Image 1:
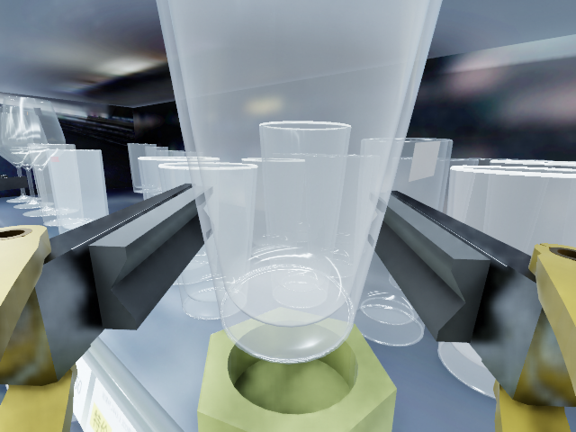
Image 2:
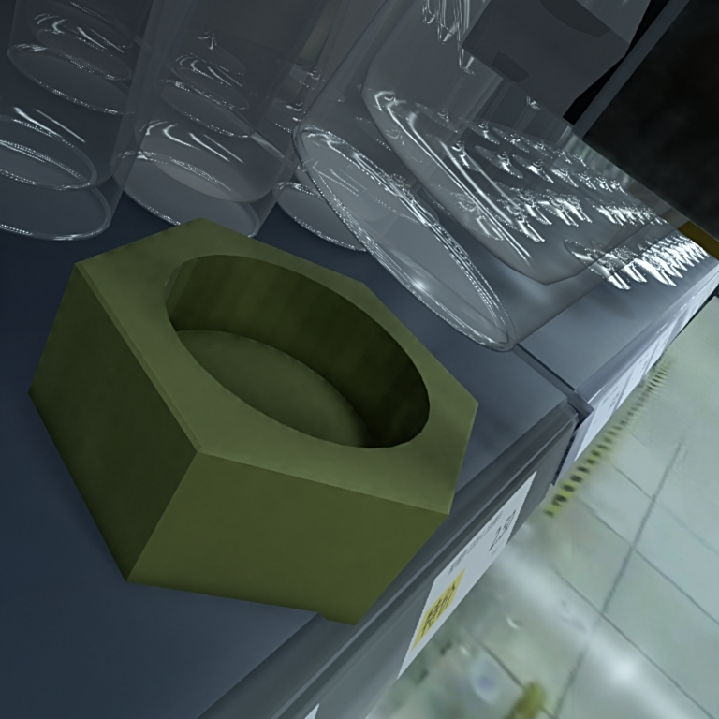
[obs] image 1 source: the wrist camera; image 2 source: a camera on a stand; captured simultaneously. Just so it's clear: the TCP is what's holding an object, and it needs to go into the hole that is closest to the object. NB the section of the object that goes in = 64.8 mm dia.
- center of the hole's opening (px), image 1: [292, 357]
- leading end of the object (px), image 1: [287, 306]
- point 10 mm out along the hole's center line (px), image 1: [293, 340]
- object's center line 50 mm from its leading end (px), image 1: [290, 211]
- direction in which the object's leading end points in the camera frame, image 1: [-0.03, 0.89, 0.45]
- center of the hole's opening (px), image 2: [306, 341]
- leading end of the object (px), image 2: [403, 241]
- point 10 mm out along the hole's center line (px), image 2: [326, 306]
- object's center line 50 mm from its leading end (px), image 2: [601, 44]
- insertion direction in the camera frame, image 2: [-0.49, 0.75, 0.45]
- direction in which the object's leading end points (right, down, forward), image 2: [-0.68, 0.64, 0.36]
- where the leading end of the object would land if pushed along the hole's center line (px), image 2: [329, 359]
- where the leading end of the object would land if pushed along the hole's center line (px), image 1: [286, 365]
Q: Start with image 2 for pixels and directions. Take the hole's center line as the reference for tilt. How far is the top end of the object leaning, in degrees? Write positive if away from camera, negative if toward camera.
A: +4°
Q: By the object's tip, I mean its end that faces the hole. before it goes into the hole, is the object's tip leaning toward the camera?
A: yes
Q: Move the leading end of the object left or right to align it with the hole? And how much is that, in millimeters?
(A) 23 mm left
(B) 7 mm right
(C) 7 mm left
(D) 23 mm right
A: C
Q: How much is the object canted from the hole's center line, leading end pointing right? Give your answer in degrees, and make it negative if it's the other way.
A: -13
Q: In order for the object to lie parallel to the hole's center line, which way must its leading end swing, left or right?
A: right
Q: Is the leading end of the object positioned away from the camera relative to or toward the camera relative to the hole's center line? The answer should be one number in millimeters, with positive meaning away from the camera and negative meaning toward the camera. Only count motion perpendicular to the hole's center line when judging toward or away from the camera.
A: -2
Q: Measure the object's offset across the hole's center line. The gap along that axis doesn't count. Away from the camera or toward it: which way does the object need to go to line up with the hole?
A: away
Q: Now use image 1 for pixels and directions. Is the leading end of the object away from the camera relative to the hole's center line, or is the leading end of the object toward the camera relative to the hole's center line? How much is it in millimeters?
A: toward, 6 mm
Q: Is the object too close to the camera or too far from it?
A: Too close
